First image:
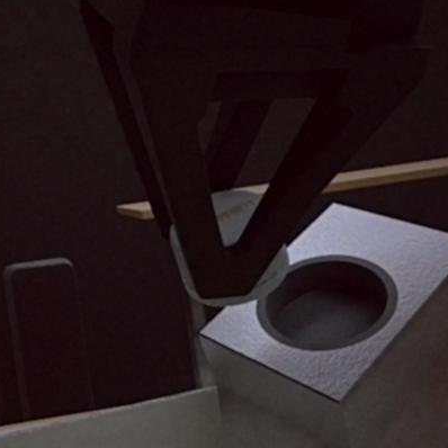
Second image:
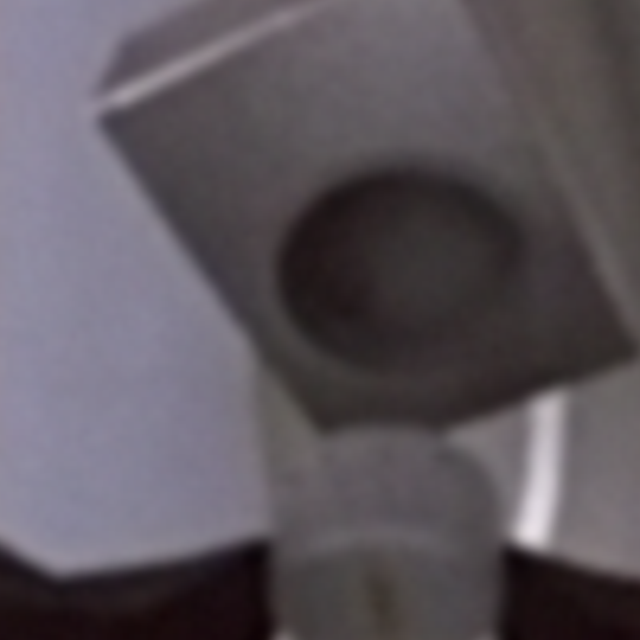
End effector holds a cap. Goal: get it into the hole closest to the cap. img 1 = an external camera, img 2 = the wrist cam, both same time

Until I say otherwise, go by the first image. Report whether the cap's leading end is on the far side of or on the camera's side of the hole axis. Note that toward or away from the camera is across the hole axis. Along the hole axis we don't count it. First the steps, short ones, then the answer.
The first image: leading end at x=236, y=270, hole at x=324, y=299
The second image: leading end at x=388, y=504, hole at x=404, y=279
Let g be the gap along the axis, d the offset away from the first image's camera, and s the offset to the right in the first image
s ≈ -22.5 mm
In the first image it looks 13.0 mm out along the axis: 0.74 g + 0.67 d + 0.04 s = 13.0
In the second image it looks -2.7 mm across the axis (right is positive): -0.96 d + 0.29 s = -2.7
Solving: g = 22.4 mm, d = -4.0 mm
So: camera's side

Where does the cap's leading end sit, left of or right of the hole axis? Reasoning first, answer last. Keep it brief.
Leading end at x=236, y=270, hole at x=324, y=299
Gap along the axis ≈ 22.4 mm
Pushed straight in, it lands at x=254, y=325
Its miss has a component of 75.0 px left
Scale that way ≈ 3.33 px/mm
Offset = 75.0 / 3.33 = 22.5 mm
So: left
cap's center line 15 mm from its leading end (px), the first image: x=223, y=230
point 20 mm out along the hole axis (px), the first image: x=311, y=249
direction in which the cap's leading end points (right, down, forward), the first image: [0.34, 0.82, 0.46]
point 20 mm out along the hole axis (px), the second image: x=405, y=370
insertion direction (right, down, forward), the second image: [-0.02, -0.46, 0.89]
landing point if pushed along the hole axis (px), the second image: x=388, y=398
